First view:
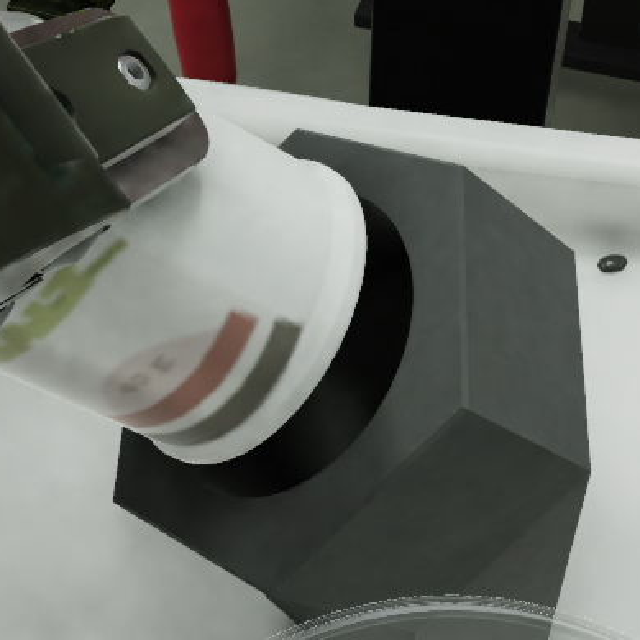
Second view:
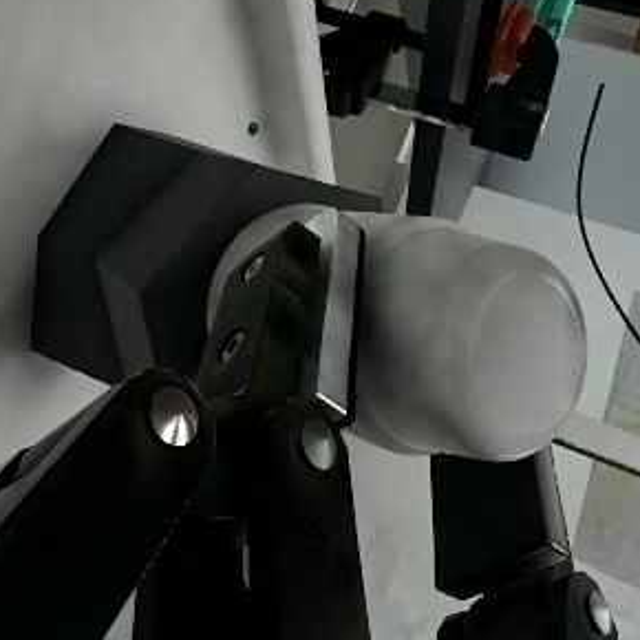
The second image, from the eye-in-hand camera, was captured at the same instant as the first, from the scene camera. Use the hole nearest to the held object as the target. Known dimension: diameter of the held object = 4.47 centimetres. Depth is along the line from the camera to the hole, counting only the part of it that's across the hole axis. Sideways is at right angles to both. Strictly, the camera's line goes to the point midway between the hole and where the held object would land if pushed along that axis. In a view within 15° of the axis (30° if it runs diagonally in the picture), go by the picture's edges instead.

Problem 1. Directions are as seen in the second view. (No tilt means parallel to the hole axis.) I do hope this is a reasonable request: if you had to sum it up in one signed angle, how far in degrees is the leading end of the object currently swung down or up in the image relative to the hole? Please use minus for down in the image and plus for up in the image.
-6.8°

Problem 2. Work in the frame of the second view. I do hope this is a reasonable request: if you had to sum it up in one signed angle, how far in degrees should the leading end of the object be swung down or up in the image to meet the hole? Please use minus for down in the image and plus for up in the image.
+6.8°

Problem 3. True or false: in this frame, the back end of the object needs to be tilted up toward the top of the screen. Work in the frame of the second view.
False

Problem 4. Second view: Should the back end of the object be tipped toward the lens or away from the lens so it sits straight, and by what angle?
Away from the lens, 6.7°

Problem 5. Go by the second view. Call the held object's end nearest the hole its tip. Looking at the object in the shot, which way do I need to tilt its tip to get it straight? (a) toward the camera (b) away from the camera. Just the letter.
a

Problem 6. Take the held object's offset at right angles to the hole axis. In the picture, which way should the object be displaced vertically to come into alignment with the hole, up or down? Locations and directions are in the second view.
Down
